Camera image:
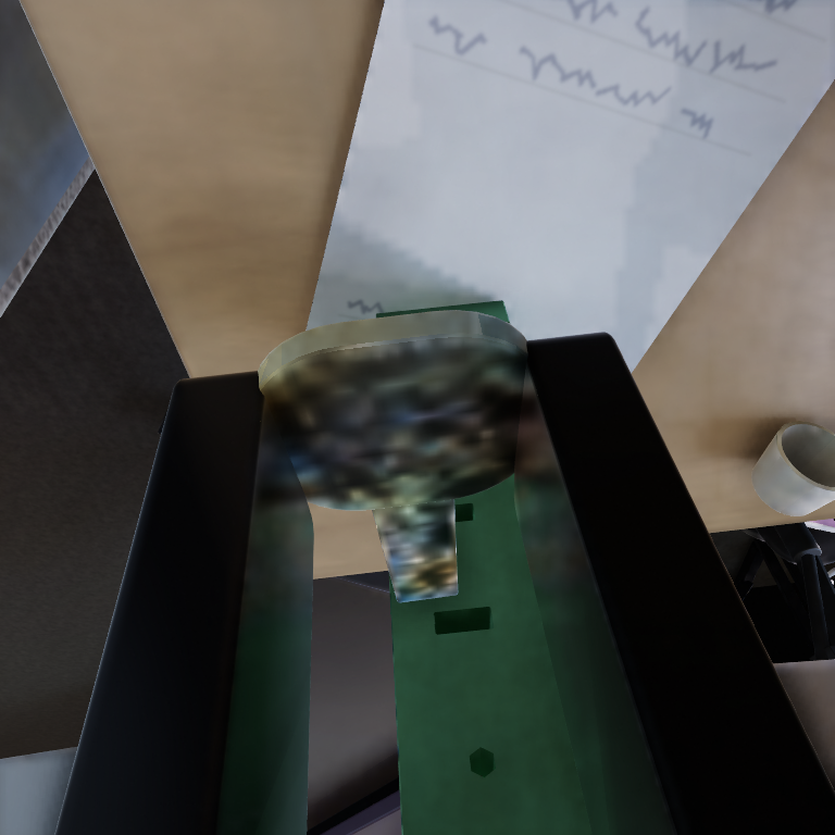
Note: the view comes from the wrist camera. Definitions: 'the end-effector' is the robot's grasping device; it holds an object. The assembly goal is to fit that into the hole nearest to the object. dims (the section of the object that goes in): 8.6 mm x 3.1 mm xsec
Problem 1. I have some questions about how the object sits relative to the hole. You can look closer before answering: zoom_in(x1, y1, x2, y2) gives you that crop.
zoom_in(260, 410, 620, 770)
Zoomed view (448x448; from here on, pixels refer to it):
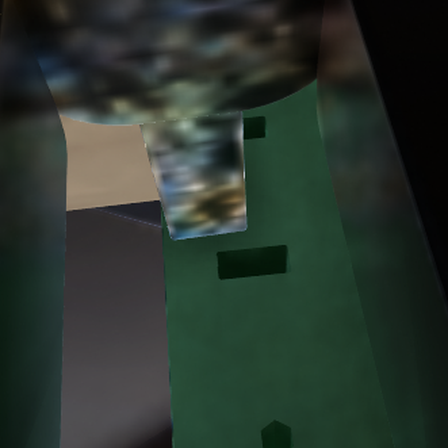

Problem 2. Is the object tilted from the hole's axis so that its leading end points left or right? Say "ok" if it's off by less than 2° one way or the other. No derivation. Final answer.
ok

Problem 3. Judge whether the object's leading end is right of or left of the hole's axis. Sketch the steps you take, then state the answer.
Leading end at [207, 222], hole at [253, 262]
Gap along the axis ≈ 17.3 mm
Pushed straight in, it lands at [216, 293]
Its miss has a component of 39.6 px left
Scale that way ≈ 7.81 px/mm
Offset = 39.6 / 7.81 = 5.1 mm
So: left

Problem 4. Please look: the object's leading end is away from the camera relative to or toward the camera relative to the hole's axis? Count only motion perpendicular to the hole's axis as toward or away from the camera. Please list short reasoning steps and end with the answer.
Leading end at [207, 222], hole at [253, 262]
Gap along the axis ≈ 17.3 mm
Pushed straight in, it lands at [216, 293]
Its miss has a component of 28.0 px toward the camera
Scale that way ≈ 7.36 px/mm
Offset = 28.0 / 7.36 = 3.8 mm
So: toward

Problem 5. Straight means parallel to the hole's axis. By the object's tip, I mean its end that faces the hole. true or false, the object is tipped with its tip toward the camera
false

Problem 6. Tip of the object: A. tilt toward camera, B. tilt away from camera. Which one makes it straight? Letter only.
A

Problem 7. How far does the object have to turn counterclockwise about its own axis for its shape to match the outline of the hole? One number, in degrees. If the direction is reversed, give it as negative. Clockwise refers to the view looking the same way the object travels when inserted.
-2
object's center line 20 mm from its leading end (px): [197, 146]
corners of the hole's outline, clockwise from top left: [215, 252], [287, 244], [291, 272], [218, 280]
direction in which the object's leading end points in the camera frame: [0.06, 0.56, 0.83]
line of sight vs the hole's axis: 28°
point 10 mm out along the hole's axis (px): [251, 222]
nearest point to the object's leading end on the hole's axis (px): [249, 189]
